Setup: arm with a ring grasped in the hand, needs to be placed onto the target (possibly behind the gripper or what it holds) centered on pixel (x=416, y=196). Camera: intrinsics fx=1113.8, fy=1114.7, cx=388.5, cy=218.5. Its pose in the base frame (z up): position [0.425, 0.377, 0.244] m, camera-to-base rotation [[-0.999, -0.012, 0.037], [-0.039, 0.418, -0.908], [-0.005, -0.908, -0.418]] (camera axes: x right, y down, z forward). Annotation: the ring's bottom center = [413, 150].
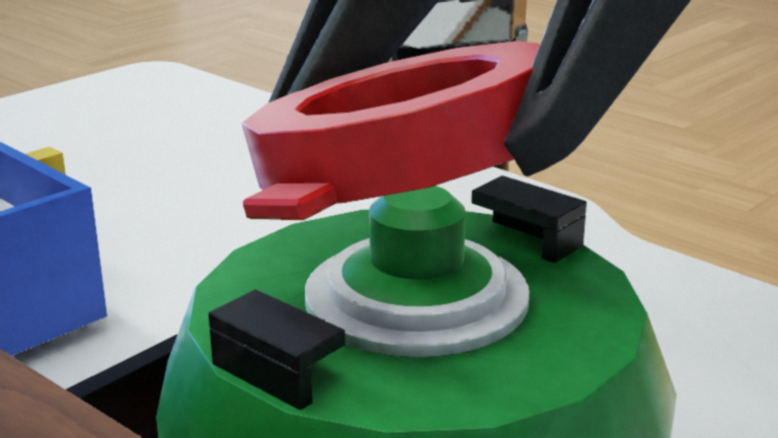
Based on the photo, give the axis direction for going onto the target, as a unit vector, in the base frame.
[0.00, 0.00, -1.00]

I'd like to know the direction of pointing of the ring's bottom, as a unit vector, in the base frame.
[-0.23, 0.13, -0.96]

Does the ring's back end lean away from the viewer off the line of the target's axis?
Yes

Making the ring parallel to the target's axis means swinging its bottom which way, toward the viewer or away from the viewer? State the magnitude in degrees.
Away, 8 degrees

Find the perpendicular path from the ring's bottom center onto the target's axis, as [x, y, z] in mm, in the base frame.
[-0.8, -0.2, 0.0]
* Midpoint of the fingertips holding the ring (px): [392, 148]
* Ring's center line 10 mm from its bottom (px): [401, 102]
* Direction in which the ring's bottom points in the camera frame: [0.23, 0.93, 0.27]
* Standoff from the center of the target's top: 10.3 mm
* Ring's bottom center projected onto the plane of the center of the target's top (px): [412, 196]
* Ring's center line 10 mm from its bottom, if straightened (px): [413, 103]
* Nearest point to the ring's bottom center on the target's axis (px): [417, 150]
